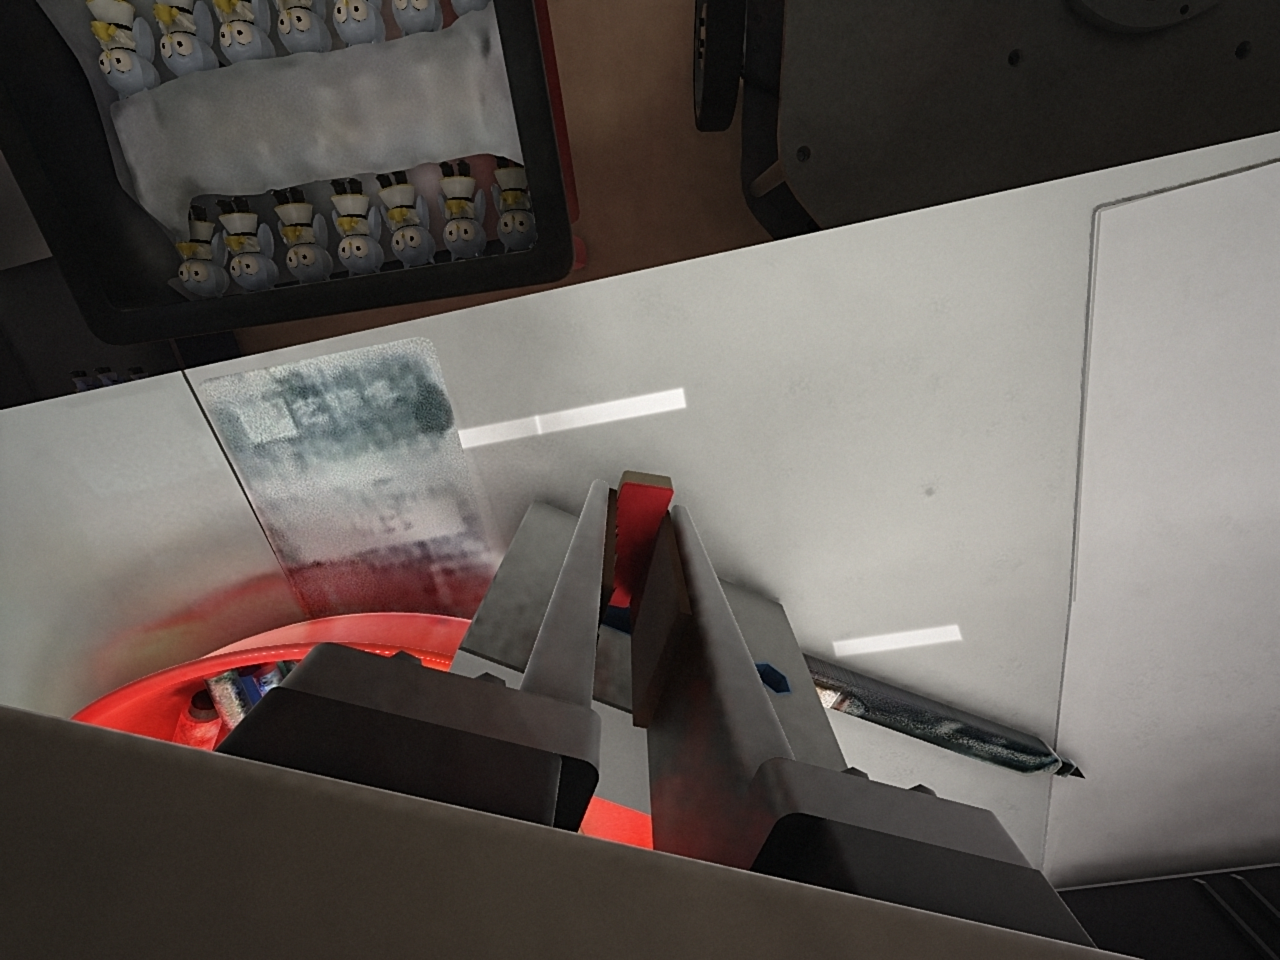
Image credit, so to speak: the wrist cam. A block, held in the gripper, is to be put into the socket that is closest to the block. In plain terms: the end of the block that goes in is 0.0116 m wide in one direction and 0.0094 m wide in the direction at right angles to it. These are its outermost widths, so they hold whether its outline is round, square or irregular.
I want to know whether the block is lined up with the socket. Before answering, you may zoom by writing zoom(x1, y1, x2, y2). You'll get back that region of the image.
zoom(520, 460, 740, 680)
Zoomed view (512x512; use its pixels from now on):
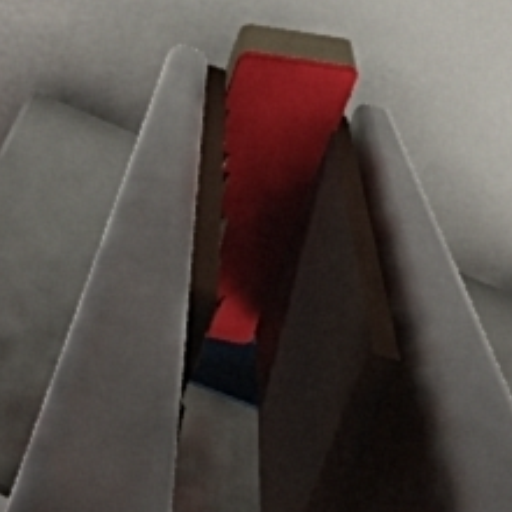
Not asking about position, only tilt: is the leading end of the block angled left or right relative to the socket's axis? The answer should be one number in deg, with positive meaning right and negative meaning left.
7
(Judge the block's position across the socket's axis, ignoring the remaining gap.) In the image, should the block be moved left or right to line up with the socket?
Right
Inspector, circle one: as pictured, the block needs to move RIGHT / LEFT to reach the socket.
Right
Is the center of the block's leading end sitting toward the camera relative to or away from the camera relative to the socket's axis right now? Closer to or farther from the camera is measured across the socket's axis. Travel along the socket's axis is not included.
Toward
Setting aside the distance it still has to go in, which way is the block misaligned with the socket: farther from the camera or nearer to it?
Nearer
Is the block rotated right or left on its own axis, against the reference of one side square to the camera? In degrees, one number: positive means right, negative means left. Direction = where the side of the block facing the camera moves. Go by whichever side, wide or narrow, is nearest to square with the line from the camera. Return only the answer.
8
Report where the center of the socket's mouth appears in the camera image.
(223, 360)
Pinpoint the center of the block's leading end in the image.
(199, 315)
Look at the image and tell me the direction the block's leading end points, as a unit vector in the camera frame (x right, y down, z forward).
[-0.31, 0.89, 0.32]
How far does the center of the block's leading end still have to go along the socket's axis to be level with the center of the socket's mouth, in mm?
5.4 mm
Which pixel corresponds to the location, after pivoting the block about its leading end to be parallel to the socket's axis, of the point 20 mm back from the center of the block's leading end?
(276, 168)
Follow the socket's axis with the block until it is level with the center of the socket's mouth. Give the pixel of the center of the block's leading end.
(179, 352)
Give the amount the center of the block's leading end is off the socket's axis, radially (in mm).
5.5 mm
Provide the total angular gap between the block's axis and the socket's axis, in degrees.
7 degrees
